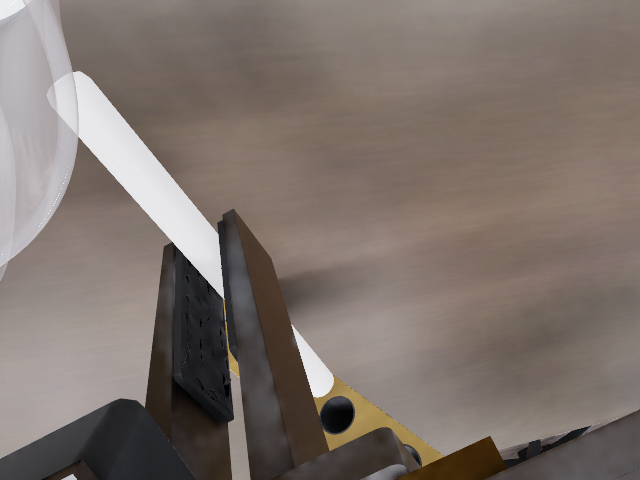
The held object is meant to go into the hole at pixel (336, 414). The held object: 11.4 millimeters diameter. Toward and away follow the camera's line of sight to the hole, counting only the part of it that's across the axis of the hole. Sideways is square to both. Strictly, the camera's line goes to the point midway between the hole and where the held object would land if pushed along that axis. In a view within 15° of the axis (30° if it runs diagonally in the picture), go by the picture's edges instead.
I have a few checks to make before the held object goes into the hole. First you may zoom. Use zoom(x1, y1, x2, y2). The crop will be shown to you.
zoom(250, 310, 380, 440)
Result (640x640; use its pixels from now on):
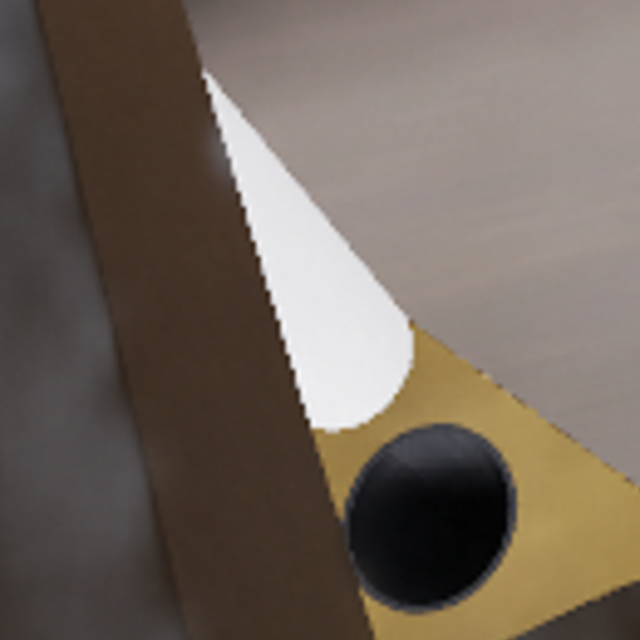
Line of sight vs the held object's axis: 41°
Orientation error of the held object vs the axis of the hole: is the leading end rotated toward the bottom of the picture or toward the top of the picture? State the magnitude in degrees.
Down, 4°
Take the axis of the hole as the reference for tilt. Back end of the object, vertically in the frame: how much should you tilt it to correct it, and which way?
4°, down
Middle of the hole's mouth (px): (428, 516)
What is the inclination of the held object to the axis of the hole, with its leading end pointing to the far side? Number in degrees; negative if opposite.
-7
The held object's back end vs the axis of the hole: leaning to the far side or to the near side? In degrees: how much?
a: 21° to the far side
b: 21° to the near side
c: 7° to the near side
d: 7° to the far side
d
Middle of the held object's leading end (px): (349, 366)
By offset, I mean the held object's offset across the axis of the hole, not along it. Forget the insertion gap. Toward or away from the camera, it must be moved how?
Toward the camera
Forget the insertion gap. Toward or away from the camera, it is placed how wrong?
Too far away from the camera
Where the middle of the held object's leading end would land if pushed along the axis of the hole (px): (380, 395)
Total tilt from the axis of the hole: 8°
